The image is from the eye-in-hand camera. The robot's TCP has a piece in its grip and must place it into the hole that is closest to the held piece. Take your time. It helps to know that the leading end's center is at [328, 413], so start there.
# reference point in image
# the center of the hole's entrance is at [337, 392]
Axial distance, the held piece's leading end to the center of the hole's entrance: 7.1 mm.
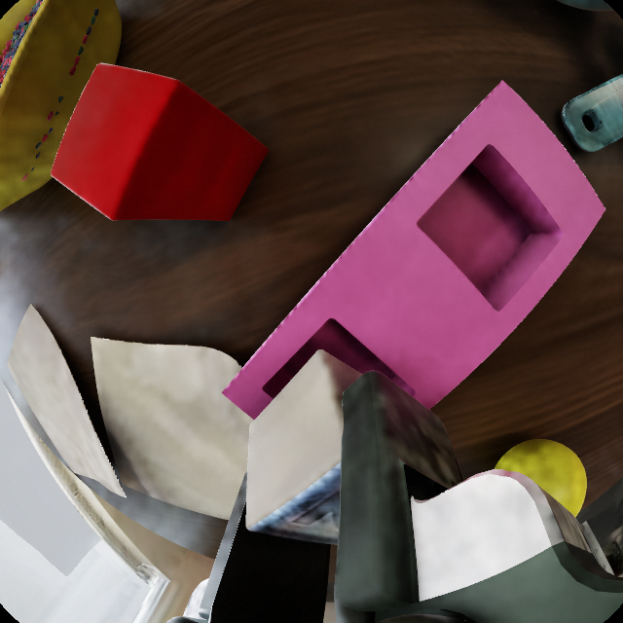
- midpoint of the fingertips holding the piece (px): [339, 450]
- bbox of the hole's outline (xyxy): [260, 315, 417, 451]
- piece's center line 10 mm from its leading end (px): [337, 443]
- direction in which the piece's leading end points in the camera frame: [-0.14, -0.39, 0.91]
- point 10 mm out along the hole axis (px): [333, 414]
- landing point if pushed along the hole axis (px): [331, 398]
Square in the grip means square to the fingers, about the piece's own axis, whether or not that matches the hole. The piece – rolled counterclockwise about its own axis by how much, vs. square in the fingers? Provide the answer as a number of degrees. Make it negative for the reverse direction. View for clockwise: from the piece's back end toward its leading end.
+1.0
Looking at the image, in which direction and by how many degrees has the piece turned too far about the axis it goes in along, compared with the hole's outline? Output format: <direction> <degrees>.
counterclockwise 2.0
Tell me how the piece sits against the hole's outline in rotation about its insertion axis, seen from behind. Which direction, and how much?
Counterclockwise, 2.0 degrees
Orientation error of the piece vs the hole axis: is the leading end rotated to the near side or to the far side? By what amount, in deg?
6.2° to the near side
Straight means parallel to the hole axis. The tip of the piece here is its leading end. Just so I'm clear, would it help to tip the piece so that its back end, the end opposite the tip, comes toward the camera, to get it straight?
Yes
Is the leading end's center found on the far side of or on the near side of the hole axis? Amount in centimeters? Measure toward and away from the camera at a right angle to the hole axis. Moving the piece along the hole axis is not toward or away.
0.20 cm to the far side
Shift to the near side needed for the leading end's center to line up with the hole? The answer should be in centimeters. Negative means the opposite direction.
+0.20
